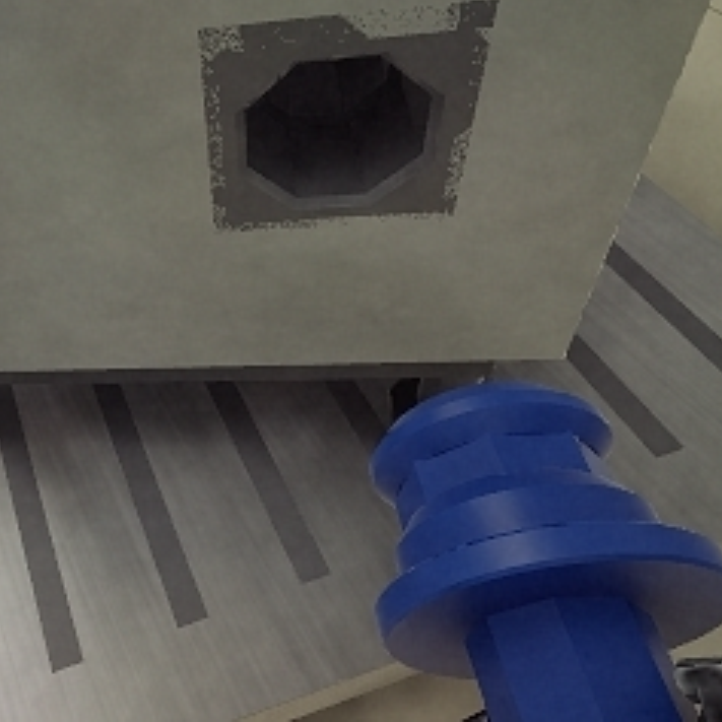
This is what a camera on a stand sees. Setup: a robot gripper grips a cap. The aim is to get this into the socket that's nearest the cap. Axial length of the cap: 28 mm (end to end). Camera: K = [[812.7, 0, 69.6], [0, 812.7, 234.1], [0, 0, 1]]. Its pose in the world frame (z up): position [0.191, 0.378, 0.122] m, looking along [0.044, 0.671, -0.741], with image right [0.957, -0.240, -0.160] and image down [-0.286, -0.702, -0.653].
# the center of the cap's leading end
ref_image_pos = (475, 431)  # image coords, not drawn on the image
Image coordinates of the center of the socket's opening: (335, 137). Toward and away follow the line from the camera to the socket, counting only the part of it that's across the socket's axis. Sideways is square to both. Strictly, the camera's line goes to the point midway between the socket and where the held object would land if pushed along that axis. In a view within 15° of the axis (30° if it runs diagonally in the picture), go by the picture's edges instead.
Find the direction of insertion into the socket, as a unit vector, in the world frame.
[0.33, 0.94, -0.06]
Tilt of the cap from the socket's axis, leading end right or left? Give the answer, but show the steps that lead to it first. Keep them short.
Leading end at (475, 431)
20 mm back along its center line: (583, 700)
If it were straight, that would be at (550, 700)
The difference has a component of 34.0 px right
At about 17.21 px/mm, that's 34.0 / 17.21 = 2.0 mm
Its back end leans asin(2.0 / 20) = 6° that way, so its leading end points left
So: left
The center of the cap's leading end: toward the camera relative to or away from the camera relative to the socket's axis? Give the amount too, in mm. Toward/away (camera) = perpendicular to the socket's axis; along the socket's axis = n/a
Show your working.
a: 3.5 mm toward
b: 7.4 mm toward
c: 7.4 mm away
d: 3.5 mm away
Leading end at (475, 431), socket at (335, 137)
Gap along the axis ≈ 32.2 mm
Pushed straight in, it lands at (404, 173)
Its miss has a component of 50.7 px away from the camera
Scale that way ≈ 6.87 px/mm
Offset = 50.7 / 6.87 = 7.4 mm
So: c
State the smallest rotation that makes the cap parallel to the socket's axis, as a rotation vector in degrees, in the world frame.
[0, 0, -6]
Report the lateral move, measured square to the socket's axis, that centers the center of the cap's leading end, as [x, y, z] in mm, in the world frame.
[-7.1, 2.9, 5.6]
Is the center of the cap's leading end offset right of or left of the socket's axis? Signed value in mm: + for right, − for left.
6.0
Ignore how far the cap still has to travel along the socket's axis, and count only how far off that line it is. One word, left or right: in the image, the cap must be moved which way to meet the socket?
left
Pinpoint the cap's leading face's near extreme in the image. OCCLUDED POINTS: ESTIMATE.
(466, 376)
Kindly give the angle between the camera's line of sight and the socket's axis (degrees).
40°
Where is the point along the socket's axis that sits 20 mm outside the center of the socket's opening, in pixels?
(362, 278)
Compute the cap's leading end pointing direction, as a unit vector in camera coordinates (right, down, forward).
[0.00, -0.71, 0.71]
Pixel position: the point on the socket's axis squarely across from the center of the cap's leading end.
(385, 393)
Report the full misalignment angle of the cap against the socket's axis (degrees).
6°
